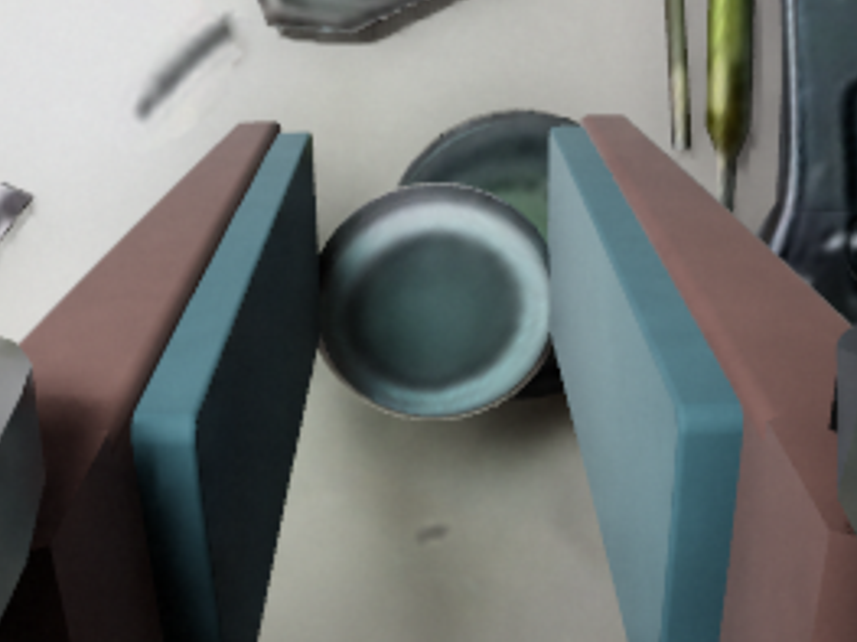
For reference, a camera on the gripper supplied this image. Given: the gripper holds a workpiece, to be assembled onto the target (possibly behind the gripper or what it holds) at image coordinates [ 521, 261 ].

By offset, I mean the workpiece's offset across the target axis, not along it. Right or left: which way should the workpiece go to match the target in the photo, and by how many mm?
Right, 9.7 mm
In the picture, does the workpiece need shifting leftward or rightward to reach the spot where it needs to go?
It needs shifting rightward.
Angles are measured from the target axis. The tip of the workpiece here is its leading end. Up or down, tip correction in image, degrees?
Down 7°
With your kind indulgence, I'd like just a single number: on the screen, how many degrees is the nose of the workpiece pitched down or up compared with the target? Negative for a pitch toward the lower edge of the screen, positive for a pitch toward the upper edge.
+7°
